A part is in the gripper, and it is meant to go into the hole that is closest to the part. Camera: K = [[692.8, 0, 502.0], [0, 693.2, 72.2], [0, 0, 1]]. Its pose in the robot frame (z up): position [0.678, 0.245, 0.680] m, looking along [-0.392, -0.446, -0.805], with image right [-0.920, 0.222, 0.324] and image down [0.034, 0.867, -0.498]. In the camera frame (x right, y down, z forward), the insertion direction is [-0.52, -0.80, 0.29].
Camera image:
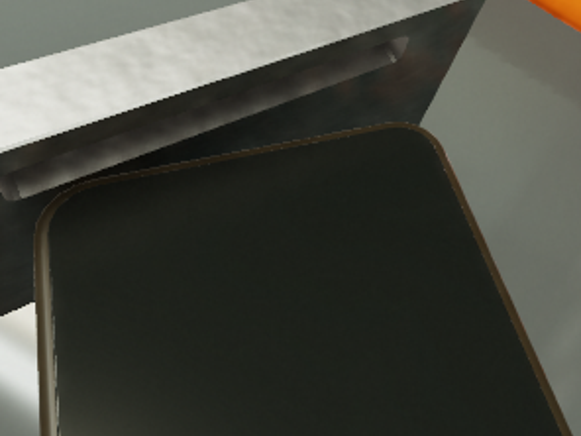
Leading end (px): [255, 157]
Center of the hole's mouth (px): [233, 108]
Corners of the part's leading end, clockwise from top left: [63, 180], [409, 115], [404, 139], [73, 207]
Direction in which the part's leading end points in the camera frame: [-0.40, -0.73, 0.55]
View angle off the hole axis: 65°
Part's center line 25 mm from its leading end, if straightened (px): [308, 263]
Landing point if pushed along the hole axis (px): [241, 130]
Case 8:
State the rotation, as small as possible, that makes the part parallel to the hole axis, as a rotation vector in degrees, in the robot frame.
[-11, -4, 12]
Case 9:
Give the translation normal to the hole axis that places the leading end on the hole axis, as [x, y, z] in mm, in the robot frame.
[1.6, 0.6, 11.4]
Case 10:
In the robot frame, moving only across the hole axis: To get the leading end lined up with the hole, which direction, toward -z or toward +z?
+z
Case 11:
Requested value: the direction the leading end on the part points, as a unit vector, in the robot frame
[0.13, -0.97, -0.21]
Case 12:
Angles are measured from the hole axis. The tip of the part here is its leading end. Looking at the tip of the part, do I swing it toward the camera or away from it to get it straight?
Toward
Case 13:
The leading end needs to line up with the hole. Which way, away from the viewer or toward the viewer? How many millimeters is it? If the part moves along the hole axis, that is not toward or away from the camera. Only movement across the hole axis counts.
11.5 mm toward
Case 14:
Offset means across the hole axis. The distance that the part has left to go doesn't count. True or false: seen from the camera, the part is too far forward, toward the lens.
False
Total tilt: 17°
